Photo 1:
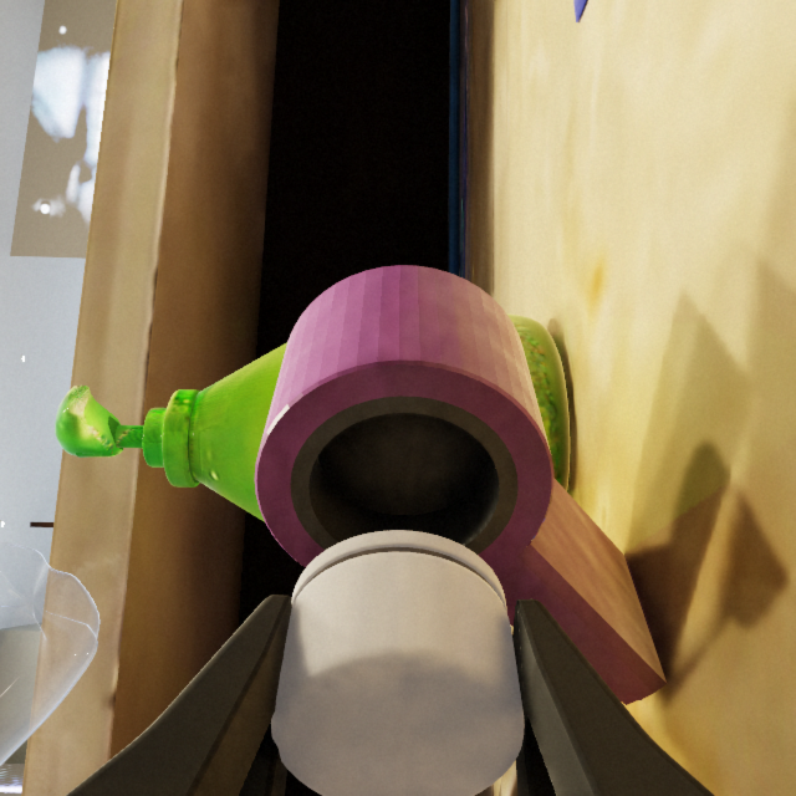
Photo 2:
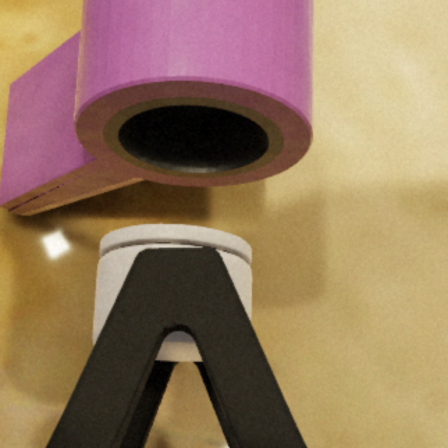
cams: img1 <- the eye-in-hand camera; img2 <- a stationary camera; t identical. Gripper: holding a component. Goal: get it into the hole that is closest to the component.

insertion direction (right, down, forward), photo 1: [0.01, -0.53, 0.85]

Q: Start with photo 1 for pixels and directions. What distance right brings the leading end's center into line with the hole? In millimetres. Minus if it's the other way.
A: +0.7
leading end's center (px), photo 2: [176, 247]
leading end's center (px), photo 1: [398, 609]
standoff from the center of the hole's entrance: 23.4 mm
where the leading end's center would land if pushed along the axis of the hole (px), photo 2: [181, 140]

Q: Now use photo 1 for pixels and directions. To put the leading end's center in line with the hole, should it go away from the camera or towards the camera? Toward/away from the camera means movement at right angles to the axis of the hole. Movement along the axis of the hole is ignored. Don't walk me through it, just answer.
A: towards
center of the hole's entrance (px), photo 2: [193, 142]
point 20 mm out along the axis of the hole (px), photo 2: [190, 233]
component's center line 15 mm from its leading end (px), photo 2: [173, 320]
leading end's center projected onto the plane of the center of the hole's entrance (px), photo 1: [399, 505]
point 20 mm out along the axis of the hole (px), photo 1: [403, 579]
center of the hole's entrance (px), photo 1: [404, 492]

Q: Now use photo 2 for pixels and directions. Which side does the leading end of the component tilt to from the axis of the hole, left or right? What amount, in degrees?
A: 0.2 deg right
